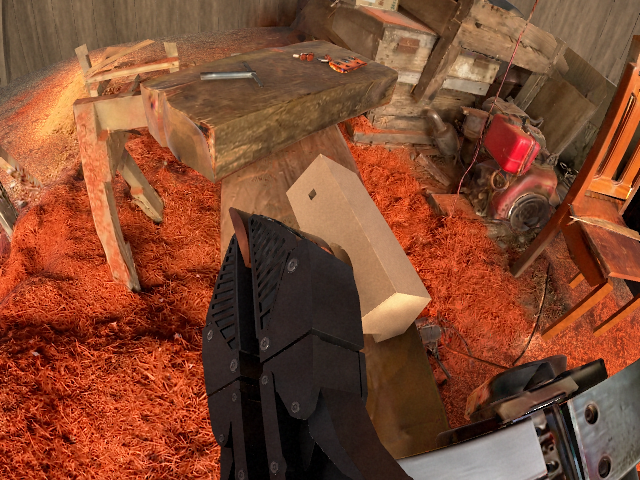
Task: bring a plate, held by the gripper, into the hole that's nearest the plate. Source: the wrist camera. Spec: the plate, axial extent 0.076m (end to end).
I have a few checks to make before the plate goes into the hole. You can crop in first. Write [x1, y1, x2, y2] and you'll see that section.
[160, 100, 410, 350]
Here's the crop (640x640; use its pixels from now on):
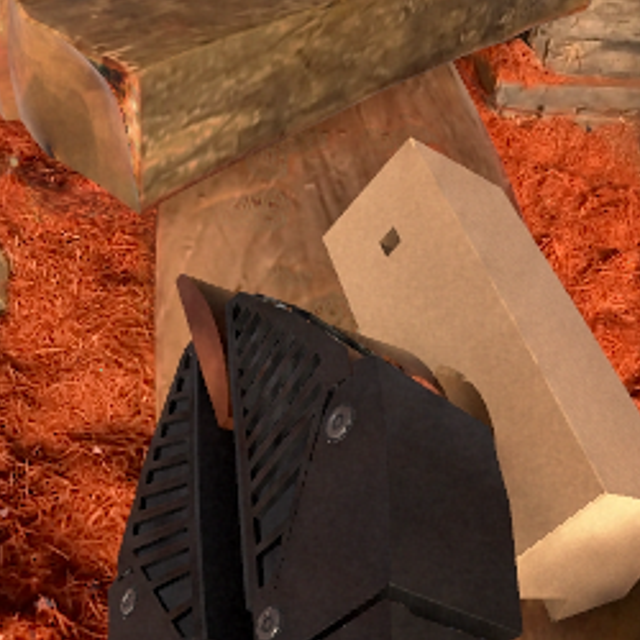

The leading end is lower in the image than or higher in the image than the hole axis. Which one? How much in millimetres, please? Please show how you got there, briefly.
Leading end at (437, 400), hole at (470, 413)
Gap along the axis ≈ 15.4 mm
Pushed straight in, it lands at (477, 411)
Its miss has a component of 3.2 px toward the top of the picture
Scale that way ≈ 3.8 px/mm
Offset = 3.2 / 3.8 = 0.8 mm
=> higher, 0.8 mm

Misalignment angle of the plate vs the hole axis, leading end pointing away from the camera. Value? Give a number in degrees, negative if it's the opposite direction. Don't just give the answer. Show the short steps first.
Leading end at (437, 400)
50 mm back along its center line: (298, 362)
If it were straight, that would be at (275, 356)
The difference has a component of 21.2 px nearer to the camera
At about 2.75 px/mm, that's 21.2 / 2.75 = 7.7 mm
Its back end leans asin(7.7 / 50) = 9° that way, so its leading end points further from the camera
=> +9

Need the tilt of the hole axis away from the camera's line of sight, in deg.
42 deg

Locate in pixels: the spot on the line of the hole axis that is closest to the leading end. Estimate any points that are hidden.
(431, 402)
